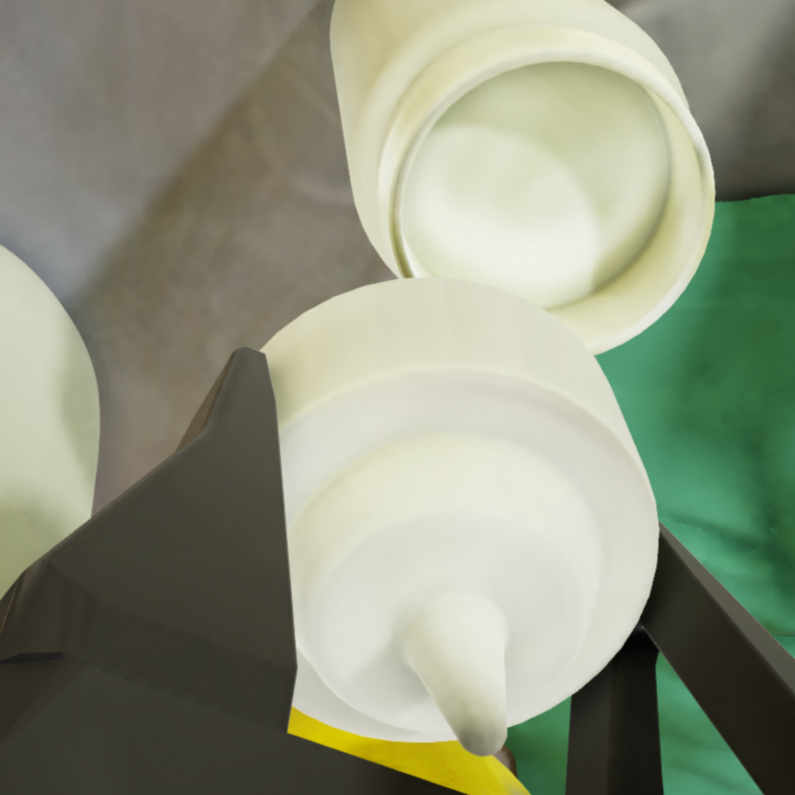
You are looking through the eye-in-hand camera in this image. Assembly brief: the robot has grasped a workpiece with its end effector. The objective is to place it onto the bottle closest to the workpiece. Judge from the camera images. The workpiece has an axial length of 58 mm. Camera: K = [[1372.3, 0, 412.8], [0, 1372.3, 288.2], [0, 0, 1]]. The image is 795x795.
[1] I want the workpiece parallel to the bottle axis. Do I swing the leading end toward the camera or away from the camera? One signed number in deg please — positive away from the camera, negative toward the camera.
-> 3
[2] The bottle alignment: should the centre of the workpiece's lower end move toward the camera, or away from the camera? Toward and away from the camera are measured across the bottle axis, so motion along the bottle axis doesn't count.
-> Toward
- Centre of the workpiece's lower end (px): [419, 463]
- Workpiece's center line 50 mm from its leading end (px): [468, 726]
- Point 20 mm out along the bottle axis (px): [580, 257]
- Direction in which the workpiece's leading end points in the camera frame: [-0.09, -0.41, 0.91]
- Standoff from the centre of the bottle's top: 32.1 mm
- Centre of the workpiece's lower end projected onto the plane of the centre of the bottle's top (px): [401, 365]
